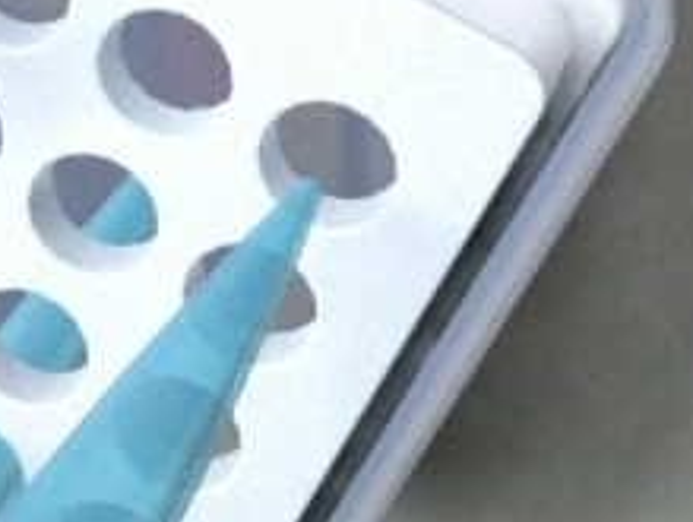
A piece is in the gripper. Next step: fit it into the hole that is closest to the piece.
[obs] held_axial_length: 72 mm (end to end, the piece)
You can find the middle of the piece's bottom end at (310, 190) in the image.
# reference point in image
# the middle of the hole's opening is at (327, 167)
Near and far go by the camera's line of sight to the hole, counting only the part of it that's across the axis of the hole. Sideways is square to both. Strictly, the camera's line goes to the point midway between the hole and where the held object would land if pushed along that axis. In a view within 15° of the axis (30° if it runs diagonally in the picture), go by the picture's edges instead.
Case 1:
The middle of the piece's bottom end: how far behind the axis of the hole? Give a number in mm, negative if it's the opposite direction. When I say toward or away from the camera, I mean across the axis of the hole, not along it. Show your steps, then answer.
Leading end at (310, 190), hole at (327, 167)
Gap along the axis ≈ 2.4 mm
Pushed straight in, it lands at (321, 170)
Its miss has a component of 5.5 px away from the viewer
Scale that way ≈ 15.53 px/mm
Offset = 5.5 / 15.53 = 0.4 mm
Final answer: +0.4

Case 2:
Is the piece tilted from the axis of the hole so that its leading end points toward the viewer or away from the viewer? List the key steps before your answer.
If it were straight, the piece would be seen about 31° from end-on
It's seen about 28° from end-on
Its rear end leans 31 - 28 = 3° toward the viewer, so its leading end points away from the viewer
Final answer: away
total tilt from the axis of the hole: 4°
